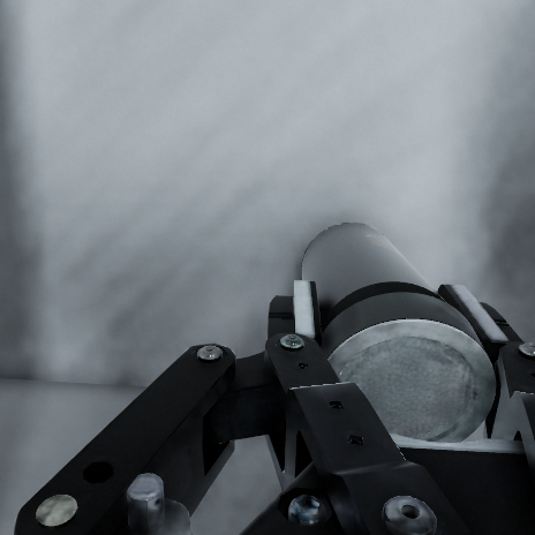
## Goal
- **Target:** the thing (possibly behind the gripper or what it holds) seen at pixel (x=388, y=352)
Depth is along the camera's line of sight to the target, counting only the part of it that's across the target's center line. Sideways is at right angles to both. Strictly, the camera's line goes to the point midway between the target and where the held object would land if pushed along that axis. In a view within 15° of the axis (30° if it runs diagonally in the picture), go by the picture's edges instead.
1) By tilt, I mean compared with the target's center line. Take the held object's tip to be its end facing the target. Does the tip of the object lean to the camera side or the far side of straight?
It leans to the camera side, by 10°.
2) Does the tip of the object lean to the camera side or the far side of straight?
It leans to the camera side, by 10°.
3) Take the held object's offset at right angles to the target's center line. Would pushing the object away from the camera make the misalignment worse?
No
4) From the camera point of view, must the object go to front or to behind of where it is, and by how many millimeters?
To behind, 2.1 mm
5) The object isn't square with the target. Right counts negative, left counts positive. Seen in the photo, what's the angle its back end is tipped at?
6°
